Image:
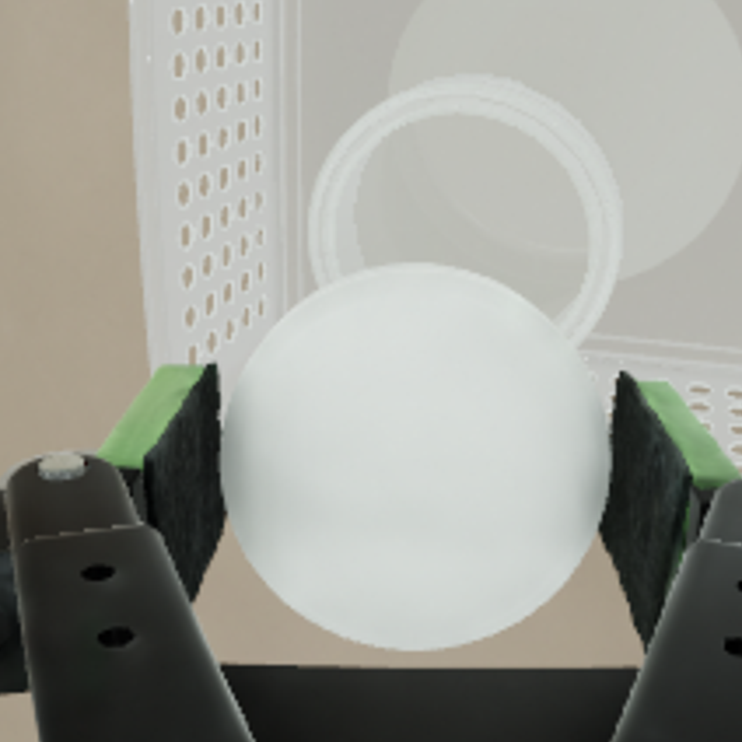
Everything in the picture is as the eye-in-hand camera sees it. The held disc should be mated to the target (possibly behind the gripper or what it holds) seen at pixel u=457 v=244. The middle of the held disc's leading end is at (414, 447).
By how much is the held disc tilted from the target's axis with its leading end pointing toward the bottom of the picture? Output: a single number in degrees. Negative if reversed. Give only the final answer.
11

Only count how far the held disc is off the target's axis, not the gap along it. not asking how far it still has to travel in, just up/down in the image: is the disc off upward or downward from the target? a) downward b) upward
a

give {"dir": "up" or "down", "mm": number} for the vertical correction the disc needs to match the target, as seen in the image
{"dir": "up", "mm": 27}

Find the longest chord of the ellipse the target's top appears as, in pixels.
318

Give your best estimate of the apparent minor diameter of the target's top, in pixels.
302

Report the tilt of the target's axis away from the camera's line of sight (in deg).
19

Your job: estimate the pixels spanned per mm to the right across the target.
7.0

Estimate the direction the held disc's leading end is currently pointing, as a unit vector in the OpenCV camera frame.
[-0.11, -0.26, 0.96]

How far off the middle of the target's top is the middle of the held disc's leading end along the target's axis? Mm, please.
10 mm

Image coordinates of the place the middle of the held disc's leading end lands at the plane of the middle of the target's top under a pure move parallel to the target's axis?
(429, 419)

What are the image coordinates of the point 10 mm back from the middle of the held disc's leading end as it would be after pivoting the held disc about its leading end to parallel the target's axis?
(397, 479)

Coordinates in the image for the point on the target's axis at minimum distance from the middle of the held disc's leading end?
(442, 262)
